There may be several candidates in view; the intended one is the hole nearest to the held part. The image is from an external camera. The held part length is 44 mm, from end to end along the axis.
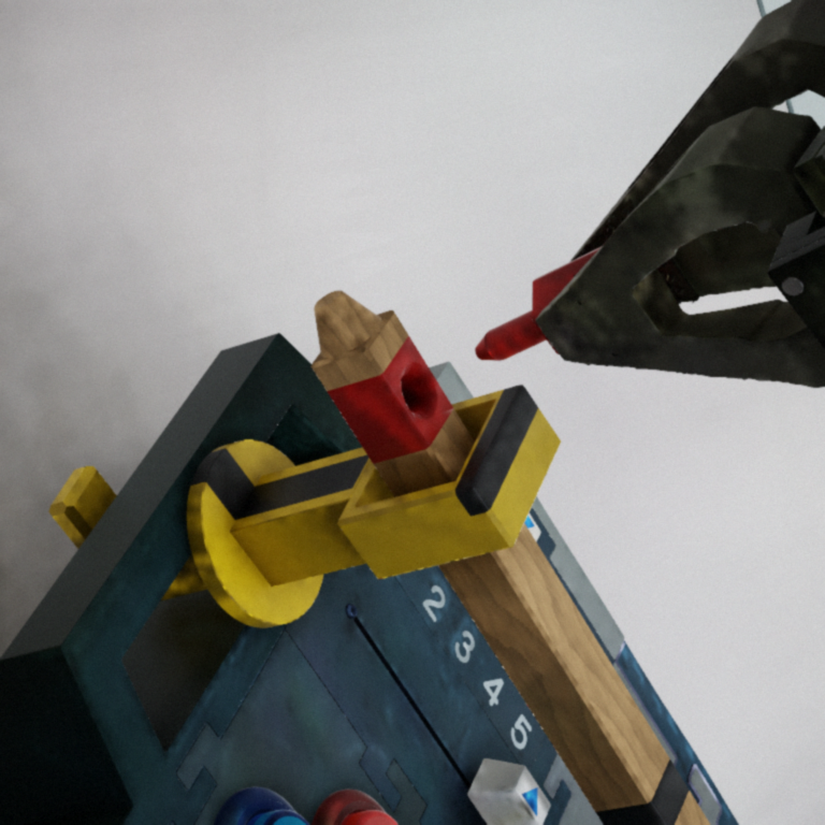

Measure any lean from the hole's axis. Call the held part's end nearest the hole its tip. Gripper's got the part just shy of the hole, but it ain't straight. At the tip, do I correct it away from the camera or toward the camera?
Toward
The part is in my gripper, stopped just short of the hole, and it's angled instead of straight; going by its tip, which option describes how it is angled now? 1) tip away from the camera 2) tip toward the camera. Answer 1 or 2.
1
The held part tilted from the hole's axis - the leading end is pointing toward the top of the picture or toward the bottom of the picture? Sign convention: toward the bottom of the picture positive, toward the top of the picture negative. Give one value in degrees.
6.7
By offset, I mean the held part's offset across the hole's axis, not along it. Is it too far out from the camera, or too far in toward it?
Too far out from the camera, 4.7 mm.
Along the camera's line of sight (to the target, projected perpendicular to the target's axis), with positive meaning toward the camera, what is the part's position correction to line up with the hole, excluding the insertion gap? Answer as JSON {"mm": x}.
{"mm": 4.7}
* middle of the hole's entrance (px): (419, 390)
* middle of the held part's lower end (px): (479, 353)
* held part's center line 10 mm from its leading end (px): (513, 337)
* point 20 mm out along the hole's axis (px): (493, 368)
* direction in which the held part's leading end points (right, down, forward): [-0.71, 0.33, 0.62]
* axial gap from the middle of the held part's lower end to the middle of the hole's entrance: 14.5 mm
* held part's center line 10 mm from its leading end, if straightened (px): (517, 341)
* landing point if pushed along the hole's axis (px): (425, 369)
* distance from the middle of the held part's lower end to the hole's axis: 6.2 mm
